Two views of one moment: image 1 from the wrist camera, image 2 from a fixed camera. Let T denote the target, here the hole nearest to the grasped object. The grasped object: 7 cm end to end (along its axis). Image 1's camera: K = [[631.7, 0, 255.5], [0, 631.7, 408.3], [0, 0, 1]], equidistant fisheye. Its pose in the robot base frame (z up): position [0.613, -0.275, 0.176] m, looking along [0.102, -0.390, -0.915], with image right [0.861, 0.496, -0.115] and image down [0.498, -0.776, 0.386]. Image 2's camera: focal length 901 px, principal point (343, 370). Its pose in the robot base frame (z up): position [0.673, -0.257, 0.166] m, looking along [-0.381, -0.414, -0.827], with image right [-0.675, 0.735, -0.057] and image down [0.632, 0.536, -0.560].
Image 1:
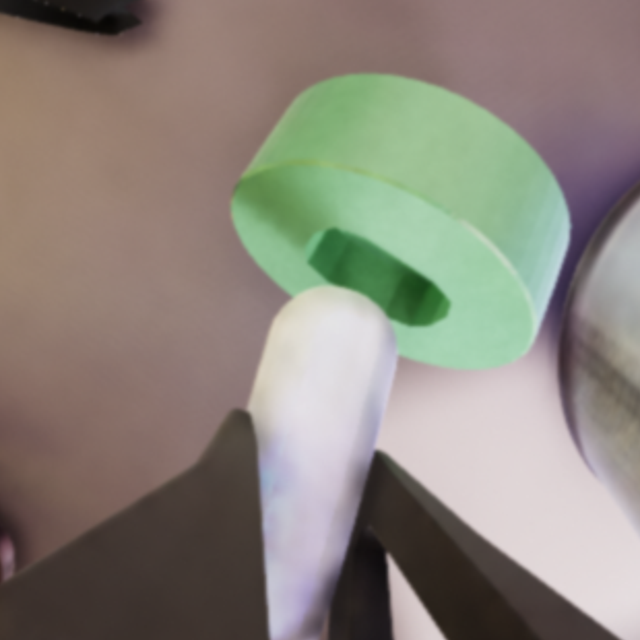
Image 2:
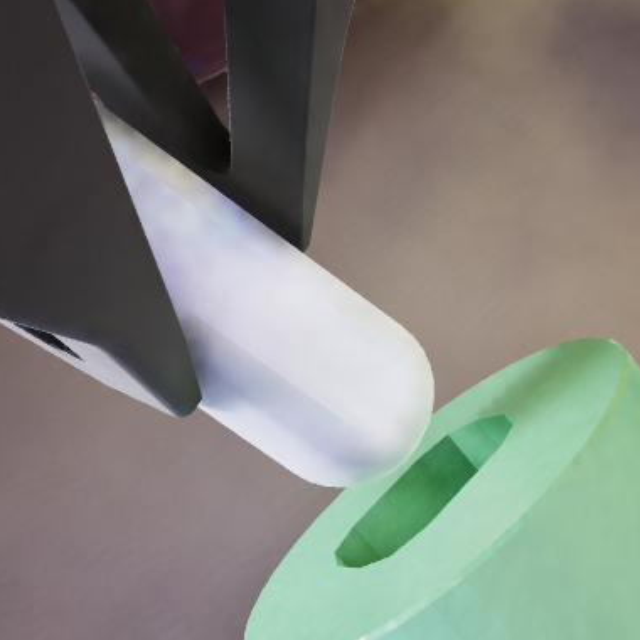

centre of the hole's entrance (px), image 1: (375, 280)
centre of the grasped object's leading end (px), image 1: (346, 293)
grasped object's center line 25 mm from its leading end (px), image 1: (311, 426)
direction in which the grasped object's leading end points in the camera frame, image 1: [0.27, -0.96, 0.10]
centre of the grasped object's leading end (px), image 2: (411, 444)
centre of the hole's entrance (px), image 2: (422, 488)
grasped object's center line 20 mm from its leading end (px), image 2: (287, 355)
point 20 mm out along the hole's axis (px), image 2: (322, 370)
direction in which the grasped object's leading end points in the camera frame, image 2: [0.80, 0.58, 0.15]
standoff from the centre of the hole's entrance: 4.8 mm
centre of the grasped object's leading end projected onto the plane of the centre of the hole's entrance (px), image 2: (434, 471)
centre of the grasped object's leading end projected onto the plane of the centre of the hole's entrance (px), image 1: (357, 273)
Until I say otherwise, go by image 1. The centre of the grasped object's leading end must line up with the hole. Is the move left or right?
right
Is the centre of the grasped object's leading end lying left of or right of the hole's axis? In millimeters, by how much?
3.6 mm left
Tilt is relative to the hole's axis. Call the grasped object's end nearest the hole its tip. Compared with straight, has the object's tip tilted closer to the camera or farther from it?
Closer to the camera.
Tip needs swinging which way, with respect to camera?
Away from the camera.
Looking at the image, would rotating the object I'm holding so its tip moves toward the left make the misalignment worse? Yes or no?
Yes
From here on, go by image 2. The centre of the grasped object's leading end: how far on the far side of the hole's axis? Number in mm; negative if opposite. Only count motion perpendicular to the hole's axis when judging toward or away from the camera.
2.4
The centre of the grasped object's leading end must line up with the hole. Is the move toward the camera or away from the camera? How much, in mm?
2.4 mm toward
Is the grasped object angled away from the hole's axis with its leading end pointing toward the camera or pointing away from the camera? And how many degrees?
2 degrees away
